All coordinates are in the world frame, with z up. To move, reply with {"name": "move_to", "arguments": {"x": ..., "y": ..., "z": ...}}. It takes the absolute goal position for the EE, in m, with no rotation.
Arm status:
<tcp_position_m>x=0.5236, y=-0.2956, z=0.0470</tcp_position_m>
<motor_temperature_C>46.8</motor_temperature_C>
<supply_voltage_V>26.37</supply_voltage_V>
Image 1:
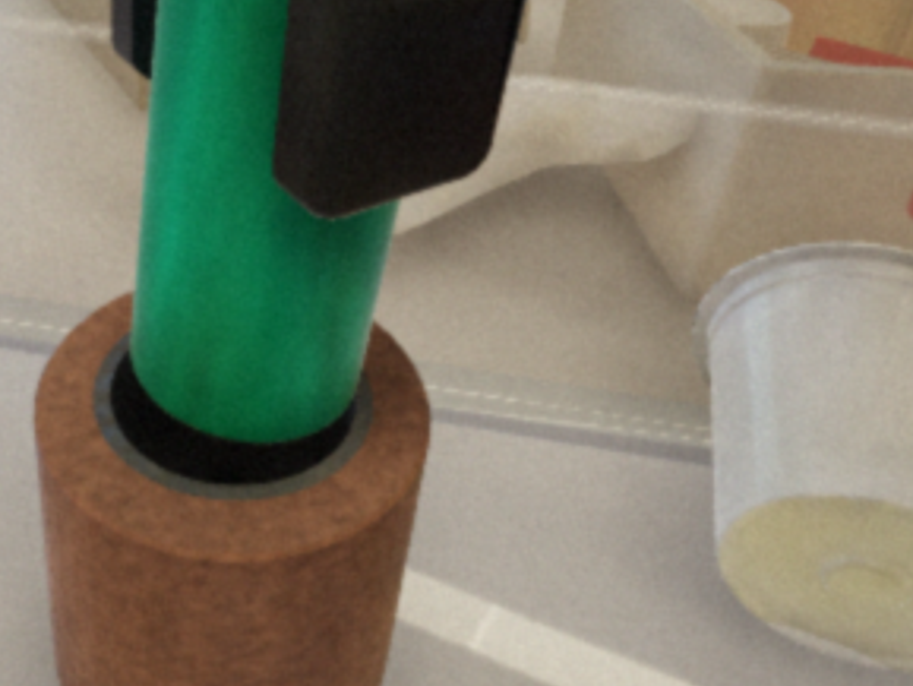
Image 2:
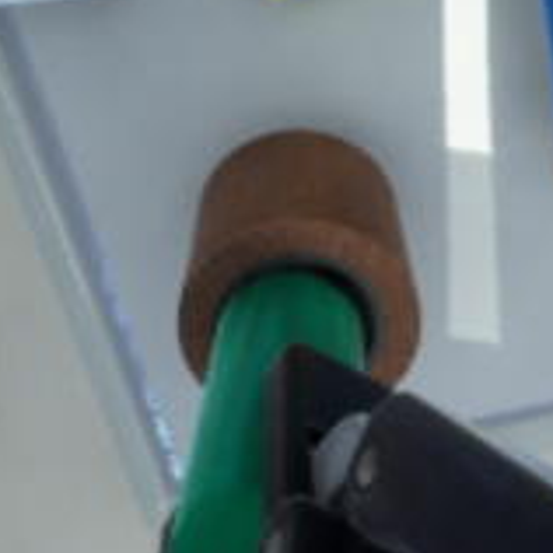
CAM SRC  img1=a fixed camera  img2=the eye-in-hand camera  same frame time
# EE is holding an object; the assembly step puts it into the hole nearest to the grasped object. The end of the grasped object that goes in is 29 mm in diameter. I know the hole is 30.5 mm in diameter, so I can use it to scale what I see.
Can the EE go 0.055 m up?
{"name": "move_to", "arguments": {"x": 0.5236, "y": -0.2956, "z": 0.1020}}
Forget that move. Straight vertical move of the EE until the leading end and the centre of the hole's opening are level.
{"name": "move_to", "arguments": {"x": 0.5236, "y": -0.2956, "z": 0.0441}}
